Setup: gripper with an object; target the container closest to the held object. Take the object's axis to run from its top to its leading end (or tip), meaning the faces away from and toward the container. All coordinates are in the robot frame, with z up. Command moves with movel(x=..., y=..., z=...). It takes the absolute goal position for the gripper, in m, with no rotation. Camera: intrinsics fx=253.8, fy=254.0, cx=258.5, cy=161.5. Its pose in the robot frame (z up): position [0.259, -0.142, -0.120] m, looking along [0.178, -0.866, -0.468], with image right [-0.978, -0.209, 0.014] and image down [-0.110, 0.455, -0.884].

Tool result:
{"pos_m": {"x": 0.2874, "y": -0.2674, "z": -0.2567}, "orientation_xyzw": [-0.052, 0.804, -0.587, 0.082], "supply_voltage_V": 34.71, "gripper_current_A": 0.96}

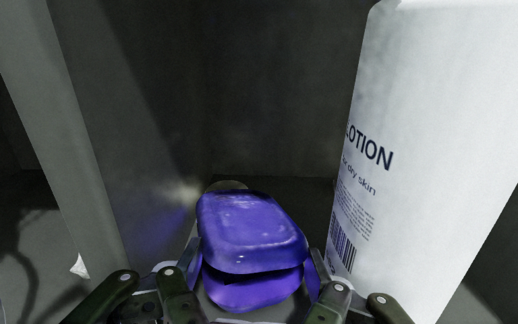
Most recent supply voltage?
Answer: 34.71 V
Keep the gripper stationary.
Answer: movel(x=0.2874, y=-0.2674, z=-0.2567)
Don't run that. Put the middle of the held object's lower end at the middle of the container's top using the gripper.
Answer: movel(x=0.2882, y=-0.2677, z=-0.2718)
